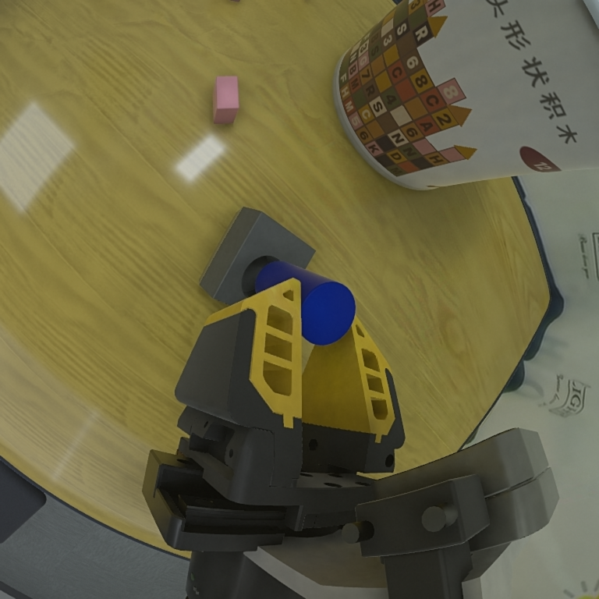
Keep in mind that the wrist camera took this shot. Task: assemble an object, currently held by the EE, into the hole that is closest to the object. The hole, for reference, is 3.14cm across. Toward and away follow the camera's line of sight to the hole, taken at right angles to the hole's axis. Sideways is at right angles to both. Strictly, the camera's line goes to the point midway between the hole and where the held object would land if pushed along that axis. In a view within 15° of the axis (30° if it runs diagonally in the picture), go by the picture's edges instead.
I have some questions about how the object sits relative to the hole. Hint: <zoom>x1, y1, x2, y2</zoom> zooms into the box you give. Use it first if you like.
<zoom>190, 150, 400, 360</zoom>
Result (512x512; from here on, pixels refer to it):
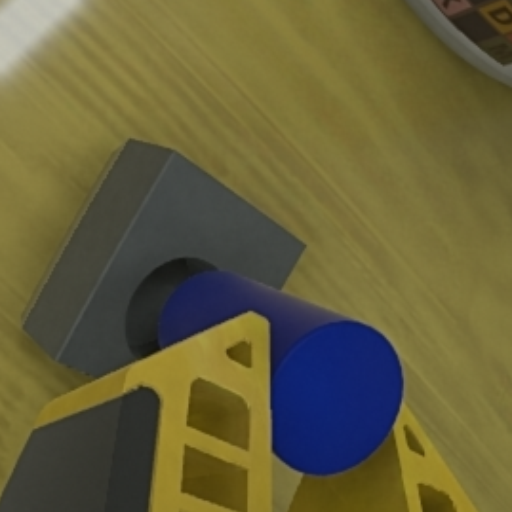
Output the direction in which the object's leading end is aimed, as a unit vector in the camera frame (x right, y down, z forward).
[-0.44, -0.26, 0.86]
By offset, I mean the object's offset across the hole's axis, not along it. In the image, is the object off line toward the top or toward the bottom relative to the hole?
Toward the top
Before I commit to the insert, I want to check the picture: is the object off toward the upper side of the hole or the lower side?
It's off toward the upper side in the picture.
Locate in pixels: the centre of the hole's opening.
(180, 316)
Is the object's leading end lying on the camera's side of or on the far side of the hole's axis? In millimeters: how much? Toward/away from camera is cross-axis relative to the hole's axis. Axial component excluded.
0 mm
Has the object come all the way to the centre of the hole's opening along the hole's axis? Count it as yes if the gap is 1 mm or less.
no
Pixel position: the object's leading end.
(213, 327)
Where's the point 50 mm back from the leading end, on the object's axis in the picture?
(316, 388)
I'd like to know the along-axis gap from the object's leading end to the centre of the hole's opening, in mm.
14 mm
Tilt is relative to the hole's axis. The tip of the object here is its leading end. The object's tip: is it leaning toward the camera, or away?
away
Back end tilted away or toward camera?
toward
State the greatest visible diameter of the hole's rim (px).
123 px
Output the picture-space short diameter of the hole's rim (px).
98 px
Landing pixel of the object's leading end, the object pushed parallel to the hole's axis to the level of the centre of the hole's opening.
(184, 310)
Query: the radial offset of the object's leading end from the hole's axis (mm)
2 mm
